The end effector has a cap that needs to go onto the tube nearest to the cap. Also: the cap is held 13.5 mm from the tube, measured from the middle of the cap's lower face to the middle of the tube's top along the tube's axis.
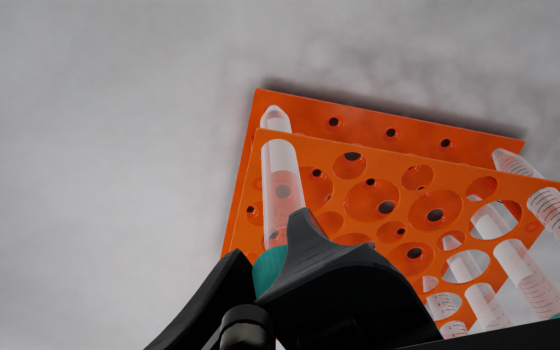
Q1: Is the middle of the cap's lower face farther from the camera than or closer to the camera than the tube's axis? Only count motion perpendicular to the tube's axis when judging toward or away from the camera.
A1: Closer

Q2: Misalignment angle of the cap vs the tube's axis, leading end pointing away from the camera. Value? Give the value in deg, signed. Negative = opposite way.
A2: 2

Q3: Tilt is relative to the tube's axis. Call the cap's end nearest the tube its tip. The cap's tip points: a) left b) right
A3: a

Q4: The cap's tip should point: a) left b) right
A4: b

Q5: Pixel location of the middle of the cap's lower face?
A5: (284, 269)

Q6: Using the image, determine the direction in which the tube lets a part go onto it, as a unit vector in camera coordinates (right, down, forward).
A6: [-0.05, -0.55, 0.83]

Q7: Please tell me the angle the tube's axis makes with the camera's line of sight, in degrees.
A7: 43 deg

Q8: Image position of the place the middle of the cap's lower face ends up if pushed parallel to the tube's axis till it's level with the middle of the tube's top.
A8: (282, 240)
